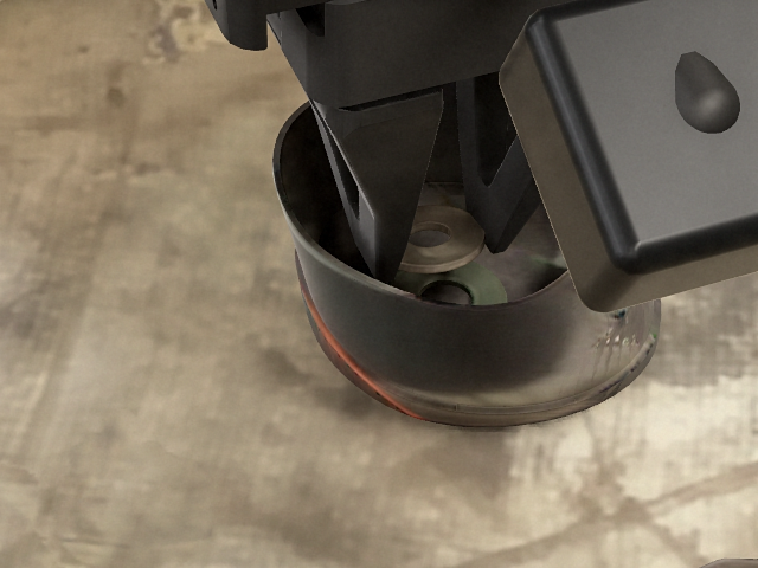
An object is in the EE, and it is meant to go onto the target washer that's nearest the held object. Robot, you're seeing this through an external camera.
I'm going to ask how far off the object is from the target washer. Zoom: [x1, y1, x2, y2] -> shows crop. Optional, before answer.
[230, 120, 490, 380]
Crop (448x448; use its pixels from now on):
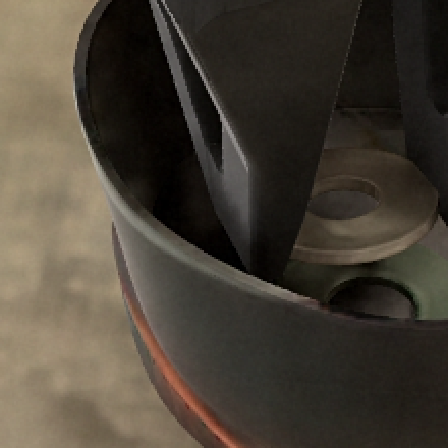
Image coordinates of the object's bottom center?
(342, 211)
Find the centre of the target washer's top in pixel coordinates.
(370, 307)
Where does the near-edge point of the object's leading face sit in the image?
(338, 266)
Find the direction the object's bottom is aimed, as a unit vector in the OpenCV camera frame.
[0.06, 0.83, 0.56]
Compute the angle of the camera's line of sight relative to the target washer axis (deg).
45.1°
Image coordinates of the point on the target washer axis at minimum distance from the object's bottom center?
(373, 220)
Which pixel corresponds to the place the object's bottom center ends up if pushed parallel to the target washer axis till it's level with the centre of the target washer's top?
(339, 299)
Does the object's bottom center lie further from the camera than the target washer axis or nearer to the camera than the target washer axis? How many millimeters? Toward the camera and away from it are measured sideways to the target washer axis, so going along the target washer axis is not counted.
further, 1.4 mm
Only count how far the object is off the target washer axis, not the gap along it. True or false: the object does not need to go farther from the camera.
True
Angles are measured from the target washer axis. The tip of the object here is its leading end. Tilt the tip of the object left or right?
Left
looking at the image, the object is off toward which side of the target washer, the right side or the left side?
the left side
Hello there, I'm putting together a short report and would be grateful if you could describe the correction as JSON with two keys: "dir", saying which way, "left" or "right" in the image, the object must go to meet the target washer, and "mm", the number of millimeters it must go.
{"dir": "right", "mm": 3.8}
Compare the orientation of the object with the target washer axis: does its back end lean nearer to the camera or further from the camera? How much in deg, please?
further, 10.5°
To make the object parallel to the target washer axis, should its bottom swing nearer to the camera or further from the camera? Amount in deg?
further, 10.5°
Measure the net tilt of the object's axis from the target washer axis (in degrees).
11.2°
